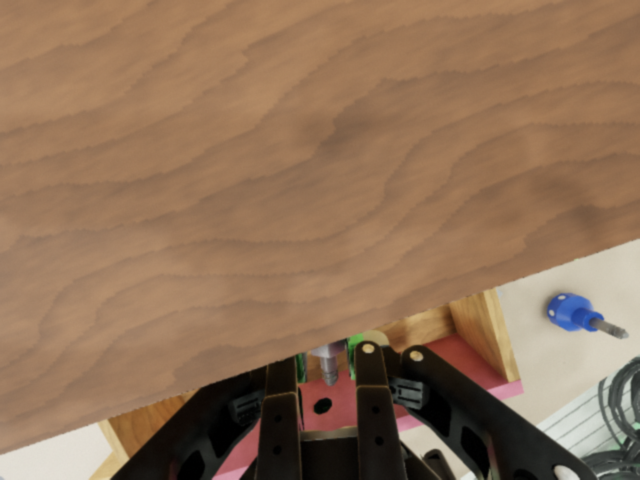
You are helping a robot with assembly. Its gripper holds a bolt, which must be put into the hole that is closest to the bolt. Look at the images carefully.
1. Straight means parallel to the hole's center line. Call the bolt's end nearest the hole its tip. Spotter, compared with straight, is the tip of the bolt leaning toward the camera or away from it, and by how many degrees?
Away from the camera, 4°
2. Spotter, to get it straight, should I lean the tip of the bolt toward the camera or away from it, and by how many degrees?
Toward the camera, 4°
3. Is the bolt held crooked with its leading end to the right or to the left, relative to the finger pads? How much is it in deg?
0 deg
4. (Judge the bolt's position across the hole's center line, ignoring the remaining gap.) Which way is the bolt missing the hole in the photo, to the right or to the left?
It's missing it to the right.
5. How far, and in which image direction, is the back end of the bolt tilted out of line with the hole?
14° to the right
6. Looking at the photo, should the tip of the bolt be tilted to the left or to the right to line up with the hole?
To the right.
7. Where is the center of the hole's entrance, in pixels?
(322, 404)
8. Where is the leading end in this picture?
(331, 383)
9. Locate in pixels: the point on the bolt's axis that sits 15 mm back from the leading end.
(328, 360)
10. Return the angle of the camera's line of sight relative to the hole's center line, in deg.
51
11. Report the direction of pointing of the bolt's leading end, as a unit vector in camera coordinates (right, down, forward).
[0.11, 0.98, 0.16]
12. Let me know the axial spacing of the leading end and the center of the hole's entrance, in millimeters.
9.0
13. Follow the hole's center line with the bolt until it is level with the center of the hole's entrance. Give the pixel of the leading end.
(336, 396)
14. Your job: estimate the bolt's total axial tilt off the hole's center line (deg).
14
